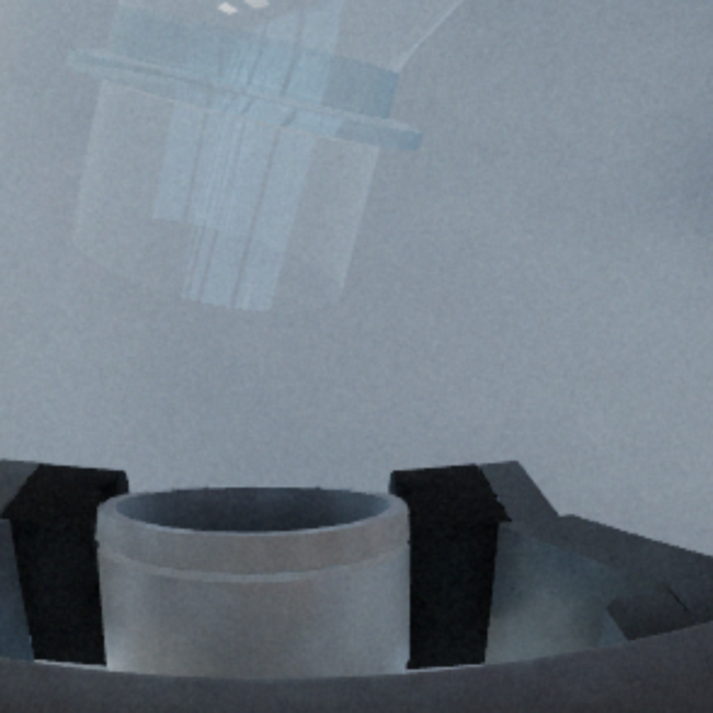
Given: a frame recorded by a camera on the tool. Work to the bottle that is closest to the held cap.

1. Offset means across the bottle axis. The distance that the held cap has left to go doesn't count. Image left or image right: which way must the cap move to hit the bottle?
Image left

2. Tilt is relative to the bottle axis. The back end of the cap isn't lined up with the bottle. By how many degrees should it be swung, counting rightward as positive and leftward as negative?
-14°

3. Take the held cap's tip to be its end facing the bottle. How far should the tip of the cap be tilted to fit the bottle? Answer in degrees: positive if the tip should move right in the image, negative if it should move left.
+14°

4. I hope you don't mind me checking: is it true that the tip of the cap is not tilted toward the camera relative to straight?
Yes
